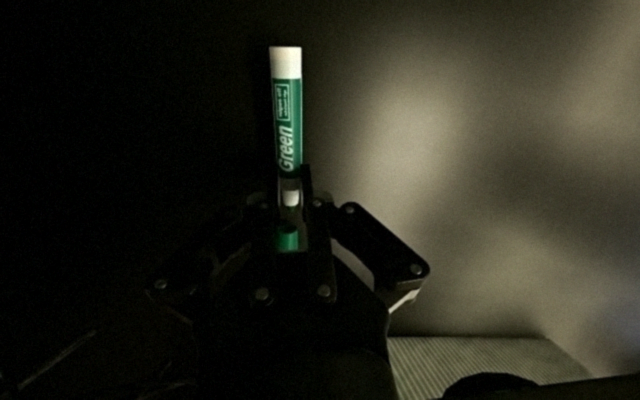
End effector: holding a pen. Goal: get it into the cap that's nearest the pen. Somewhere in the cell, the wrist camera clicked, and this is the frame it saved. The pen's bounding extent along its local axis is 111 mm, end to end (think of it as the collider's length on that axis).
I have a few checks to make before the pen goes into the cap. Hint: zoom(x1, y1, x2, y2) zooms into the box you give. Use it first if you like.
zoom(240, 140, 340, 240)
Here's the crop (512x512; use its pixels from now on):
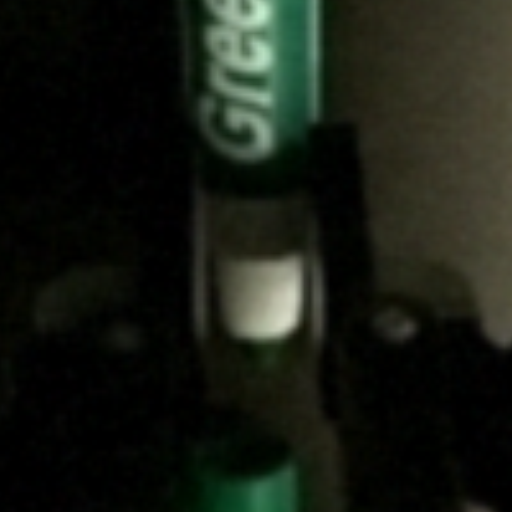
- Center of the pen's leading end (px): (262, 363)
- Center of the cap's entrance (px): (240, 455)
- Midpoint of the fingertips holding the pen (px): (254, 178)
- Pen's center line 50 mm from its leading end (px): (250, 40)
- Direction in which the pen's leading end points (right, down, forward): [-0.02, 0.88, 0.47]
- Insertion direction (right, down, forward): [-0.03, 0.92, 0.40]
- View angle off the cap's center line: 61°
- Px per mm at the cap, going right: 6.4
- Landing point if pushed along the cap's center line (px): (263, 464)
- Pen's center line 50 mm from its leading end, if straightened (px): (257, 32)
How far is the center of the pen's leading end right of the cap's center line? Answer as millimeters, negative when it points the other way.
3.5
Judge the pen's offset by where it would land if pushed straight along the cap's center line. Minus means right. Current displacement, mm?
-3.5 mm
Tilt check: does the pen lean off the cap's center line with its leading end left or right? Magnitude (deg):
Right, 1°
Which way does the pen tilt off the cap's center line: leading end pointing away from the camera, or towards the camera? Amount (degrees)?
Away, 5°
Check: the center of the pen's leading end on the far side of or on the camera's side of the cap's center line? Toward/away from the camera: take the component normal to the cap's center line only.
Camera's side
